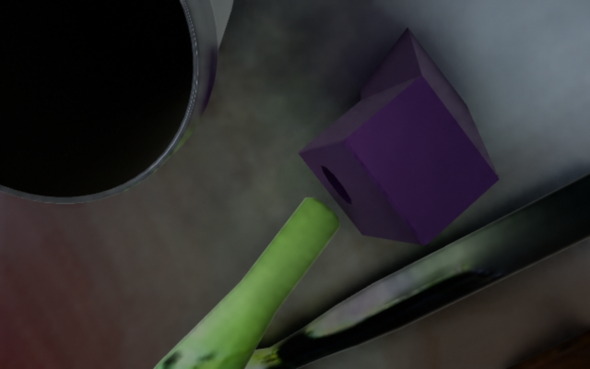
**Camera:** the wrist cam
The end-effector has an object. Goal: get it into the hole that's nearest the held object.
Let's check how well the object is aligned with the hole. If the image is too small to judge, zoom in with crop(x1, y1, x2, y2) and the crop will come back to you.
crop(180, 130, 400, 350)
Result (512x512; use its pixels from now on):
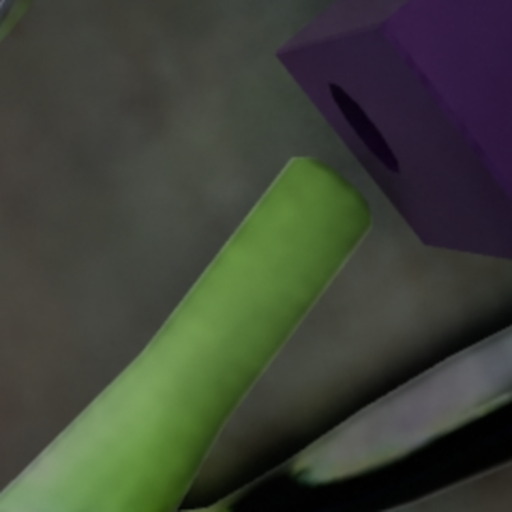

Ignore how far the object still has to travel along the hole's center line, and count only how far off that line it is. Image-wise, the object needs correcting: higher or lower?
Higher

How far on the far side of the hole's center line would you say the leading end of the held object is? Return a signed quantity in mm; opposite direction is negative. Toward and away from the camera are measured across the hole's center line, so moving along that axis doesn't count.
6.3

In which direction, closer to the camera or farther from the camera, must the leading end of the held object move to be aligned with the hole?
closer

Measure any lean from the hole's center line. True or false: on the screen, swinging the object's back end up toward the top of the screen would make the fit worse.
False

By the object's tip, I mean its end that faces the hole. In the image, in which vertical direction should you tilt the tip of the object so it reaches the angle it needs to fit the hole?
Down

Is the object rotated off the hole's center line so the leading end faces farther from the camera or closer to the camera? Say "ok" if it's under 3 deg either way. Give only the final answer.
ok
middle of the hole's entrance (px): (364, 128)
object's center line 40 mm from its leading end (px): (111, 482)
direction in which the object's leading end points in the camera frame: [0.60, -0.77, 0.21]
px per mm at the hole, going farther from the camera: 2.2
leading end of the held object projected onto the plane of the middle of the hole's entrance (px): (369, 155)
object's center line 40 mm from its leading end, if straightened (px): (54, 426)
